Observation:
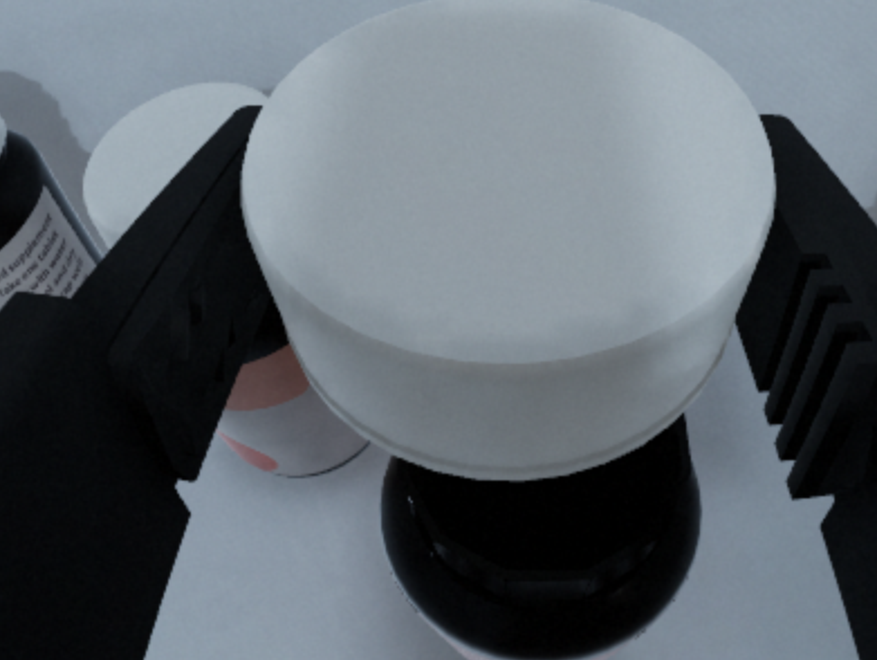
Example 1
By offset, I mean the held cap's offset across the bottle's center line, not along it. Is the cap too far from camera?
Yes
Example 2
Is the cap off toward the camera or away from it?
away
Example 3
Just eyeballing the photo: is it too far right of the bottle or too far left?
It's too far left.
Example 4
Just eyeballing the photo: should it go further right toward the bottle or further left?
It should go further right.
